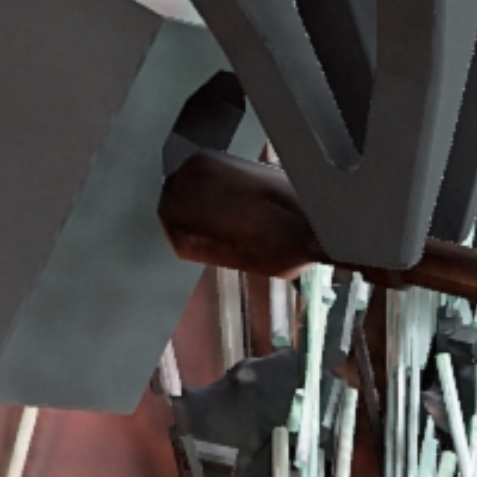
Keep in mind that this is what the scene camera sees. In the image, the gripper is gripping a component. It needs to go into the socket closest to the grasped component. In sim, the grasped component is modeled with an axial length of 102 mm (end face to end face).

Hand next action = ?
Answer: Tilt the component's back end 13° down in the image and 10° away from the camera, pivoting on its leading end. Move the component 10.4 mm up in the image and 8.9 mm away from the camera. Then push it straight in.
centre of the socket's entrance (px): [204, 130]
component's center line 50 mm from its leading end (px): [466, 272]
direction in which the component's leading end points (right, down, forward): [-0.81, -0.18, 0.56]
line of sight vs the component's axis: 55°
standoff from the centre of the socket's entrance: 7.2 mm
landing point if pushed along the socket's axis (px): [145, 177]
